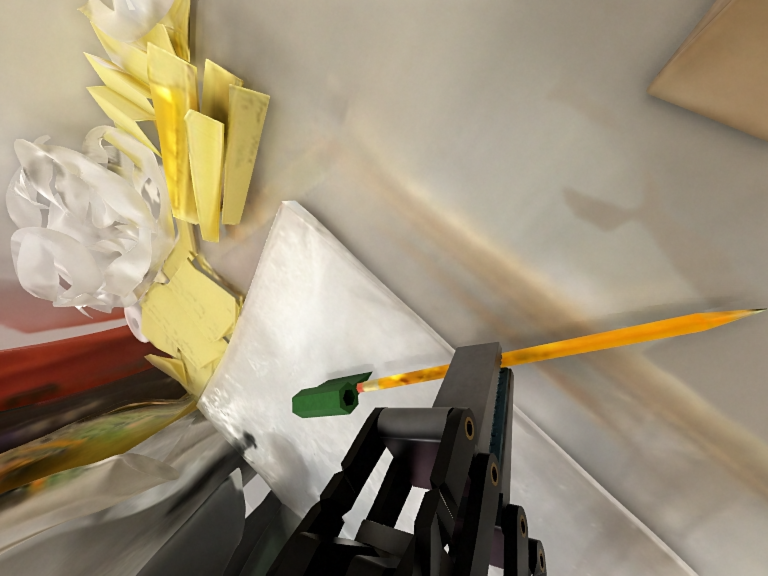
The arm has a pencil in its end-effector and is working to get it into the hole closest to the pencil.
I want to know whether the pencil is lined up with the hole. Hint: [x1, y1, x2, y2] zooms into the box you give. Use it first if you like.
[320, 350, 420, 450]
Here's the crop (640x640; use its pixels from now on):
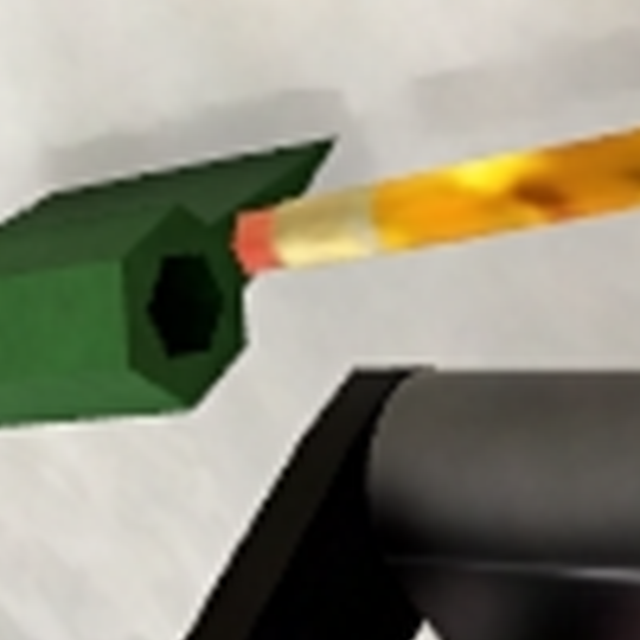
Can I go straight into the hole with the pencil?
Not yet. Tilt the pencil's tail end 5.7° toward the viewer, pivoting on its leading end. Move the pencil 5.2 mm toward the bottom of the picture. Then push it straight in.
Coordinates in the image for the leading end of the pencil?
[245, 244]
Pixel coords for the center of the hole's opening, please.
[186, 304]
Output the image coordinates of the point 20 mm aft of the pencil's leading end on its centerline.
[400, 214]
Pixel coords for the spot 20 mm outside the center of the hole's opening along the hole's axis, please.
[324, 286]
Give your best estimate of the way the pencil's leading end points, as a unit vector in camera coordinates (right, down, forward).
[-0.83, 0.32, 0.45]
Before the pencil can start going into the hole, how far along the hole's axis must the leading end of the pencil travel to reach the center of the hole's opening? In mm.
9.7 mm
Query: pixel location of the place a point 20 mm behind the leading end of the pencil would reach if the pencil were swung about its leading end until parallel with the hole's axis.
[390, 222]
